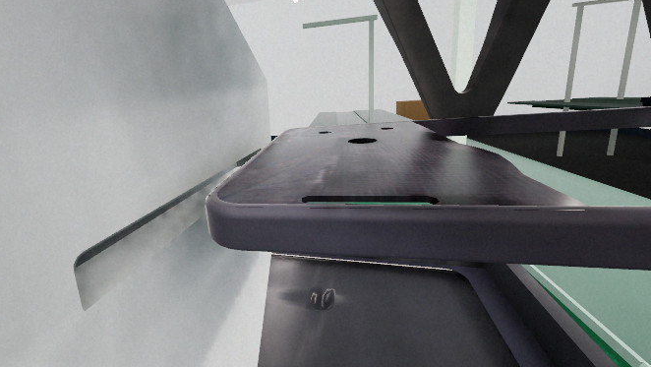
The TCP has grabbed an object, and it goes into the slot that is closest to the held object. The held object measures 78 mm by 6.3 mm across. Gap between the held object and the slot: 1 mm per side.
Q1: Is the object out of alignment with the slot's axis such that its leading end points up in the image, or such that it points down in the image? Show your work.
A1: Leading end at (260, 159)
50 mm back along its center line: (466, 152)
If it were straight, that would be at (471, 158)
The difference has a component of 6.9 px up in the image
At about 4.37 px/mm, that's 6.9 / 4.37 = 1.6 mm
Its rear end leans asin(1.6 / 50) = 2° that way, so its leading end points down in the image
So: down
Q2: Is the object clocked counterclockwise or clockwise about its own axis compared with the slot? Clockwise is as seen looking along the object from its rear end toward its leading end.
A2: counterclockwise
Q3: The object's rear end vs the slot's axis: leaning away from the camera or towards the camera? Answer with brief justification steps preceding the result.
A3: If it were straight, the object would be seen about 71° from end-on
It's seen about 74° from end-on
Its rear end leans 74 - 71 = 3° away from the camera, so its leading end points towards the camera
So: away
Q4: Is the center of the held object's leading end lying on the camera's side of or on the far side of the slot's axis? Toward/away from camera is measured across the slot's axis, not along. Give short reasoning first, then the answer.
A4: Leading end at (260, 159), slot at (216, 189)
Gap along the axis ≈ 11.2 mm
Pushed straight in, it lands at (223, 159)
Its miss has a component of 6.8 px away from the camera
Scale that way ≈ 1.67 px/mm
Offset = 6.8 / 1.67 = 4.1 mm
So: far side
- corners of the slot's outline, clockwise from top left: (70, 258), (261, 147), (263, 167), (83, 312)
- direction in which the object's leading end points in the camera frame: [-0.97, 0.04, 0.24]
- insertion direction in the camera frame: [-0.96, 0.01, 0.28]
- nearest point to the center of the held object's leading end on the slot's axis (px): (254, 190)
